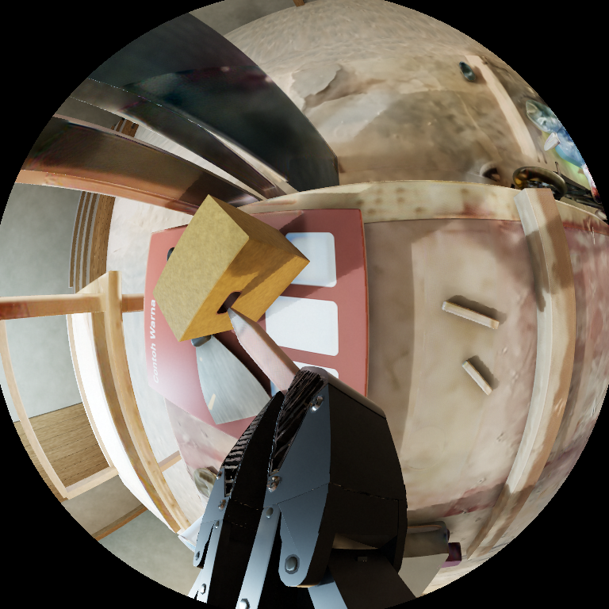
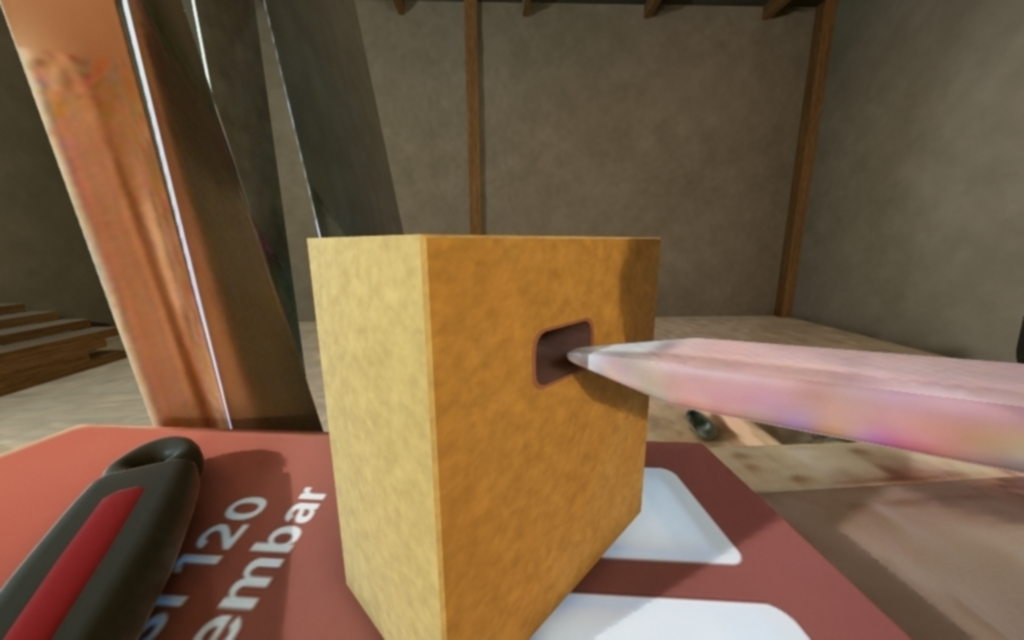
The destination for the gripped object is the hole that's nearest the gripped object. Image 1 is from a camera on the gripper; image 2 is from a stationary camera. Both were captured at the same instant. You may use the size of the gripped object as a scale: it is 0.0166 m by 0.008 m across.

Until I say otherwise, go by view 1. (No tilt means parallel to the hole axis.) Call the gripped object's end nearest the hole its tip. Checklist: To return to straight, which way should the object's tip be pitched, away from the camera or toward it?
The tip should be pitched 6° toward the camera.
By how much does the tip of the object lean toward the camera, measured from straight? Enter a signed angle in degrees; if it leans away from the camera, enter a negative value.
-6°
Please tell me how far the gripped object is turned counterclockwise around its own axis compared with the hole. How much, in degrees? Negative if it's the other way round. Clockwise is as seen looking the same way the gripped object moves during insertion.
2
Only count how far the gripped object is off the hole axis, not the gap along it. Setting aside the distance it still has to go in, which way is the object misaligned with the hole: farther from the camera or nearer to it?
Farther
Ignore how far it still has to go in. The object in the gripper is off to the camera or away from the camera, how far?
Away from the camera, 0.8 mm.
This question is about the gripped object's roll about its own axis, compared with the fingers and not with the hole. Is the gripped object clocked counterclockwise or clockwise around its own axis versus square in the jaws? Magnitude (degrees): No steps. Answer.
4° counterclockwise
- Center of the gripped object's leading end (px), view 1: (228, 308)
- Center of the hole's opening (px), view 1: (228, 302)
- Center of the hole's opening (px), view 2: (565, 351)
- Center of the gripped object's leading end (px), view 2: (570, 354)
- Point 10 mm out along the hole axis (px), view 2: (608, 361)
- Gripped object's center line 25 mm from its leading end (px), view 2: (706, 371)
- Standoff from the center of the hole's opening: 2.7 mm
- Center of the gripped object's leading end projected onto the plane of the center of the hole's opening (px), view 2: (559, 351)
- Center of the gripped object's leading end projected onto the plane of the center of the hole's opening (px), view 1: (226, 305)
